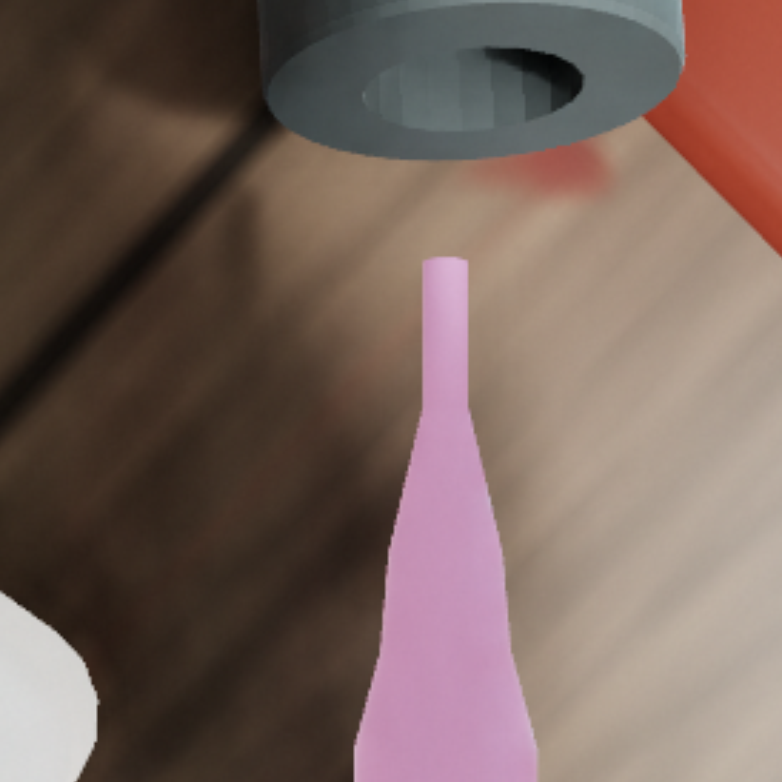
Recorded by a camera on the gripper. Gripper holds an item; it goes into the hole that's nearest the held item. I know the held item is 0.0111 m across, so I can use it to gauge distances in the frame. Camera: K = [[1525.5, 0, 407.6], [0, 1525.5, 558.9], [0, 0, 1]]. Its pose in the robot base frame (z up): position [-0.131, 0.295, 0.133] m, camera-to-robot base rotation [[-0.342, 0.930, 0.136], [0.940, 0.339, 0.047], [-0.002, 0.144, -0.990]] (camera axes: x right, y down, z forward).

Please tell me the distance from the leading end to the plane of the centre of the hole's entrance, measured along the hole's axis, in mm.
8.9
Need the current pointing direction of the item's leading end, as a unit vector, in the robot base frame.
[-0.92, -0.34, -0.20]
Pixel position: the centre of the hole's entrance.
(473, 92)
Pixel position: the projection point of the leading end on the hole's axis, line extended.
(482, 239)
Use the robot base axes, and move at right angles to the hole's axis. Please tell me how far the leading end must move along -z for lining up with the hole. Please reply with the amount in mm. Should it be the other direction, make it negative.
-4.7
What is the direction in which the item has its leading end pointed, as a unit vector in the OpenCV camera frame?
[0.00, -1.00, 0.05]
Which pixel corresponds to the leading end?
(445, 262)
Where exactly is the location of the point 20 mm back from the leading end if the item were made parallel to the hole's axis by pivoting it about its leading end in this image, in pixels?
(464, 584)
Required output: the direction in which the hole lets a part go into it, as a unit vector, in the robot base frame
[-0.90, -0.39, -0.21]
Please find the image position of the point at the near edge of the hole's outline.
(472, 47)
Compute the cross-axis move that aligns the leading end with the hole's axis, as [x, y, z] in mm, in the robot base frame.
[-1.8, 1.5, 4.7]
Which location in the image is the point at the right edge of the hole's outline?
(584, 83)
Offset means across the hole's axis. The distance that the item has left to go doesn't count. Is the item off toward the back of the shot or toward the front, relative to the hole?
Toward the back
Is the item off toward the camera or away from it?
away
